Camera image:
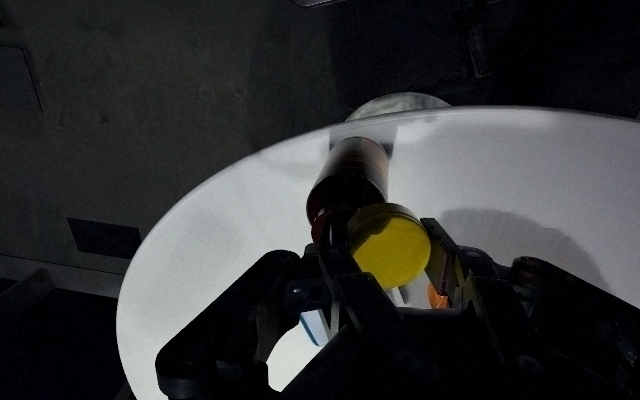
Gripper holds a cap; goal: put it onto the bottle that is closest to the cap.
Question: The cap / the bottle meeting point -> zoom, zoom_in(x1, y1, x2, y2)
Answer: zoom_in(240, 110, 510, 380)
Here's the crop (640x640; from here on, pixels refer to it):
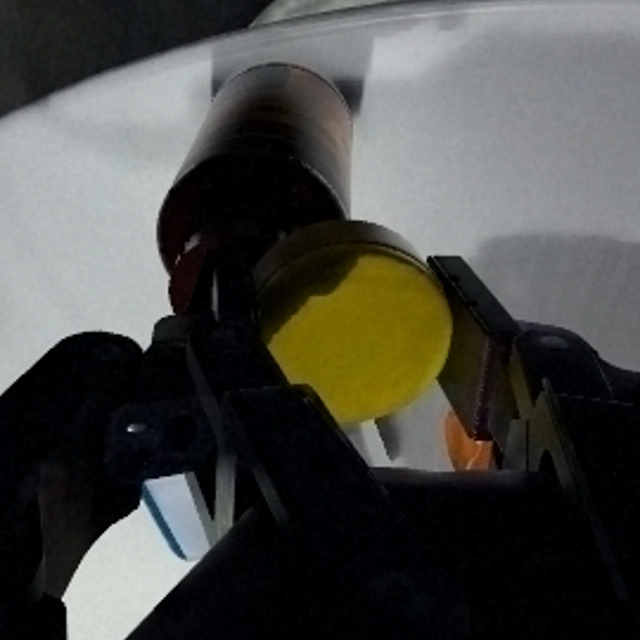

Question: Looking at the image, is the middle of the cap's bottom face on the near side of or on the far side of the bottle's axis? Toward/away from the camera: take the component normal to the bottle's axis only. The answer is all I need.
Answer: Near side

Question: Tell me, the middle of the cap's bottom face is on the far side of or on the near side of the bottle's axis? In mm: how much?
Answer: Near side, 8 mm

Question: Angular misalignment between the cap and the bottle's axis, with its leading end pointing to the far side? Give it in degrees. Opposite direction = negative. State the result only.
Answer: 4

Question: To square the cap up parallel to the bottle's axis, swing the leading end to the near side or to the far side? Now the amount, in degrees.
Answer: Near side, 4 degrees

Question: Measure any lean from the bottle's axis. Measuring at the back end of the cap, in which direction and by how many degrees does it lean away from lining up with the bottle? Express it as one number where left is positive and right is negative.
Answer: -10°
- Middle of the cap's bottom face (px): (337, 304)
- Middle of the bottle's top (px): (238, 298)
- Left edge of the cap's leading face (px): (243, 298)
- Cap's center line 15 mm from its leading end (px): (351, 345)
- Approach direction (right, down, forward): [0.19, -0.46, 0.87]
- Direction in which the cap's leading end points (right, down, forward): [0.00, -0.41, 0.91]
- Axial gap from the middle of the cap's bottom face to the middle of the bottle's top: 7 mm
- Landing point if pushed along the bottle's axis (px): (338, 285)
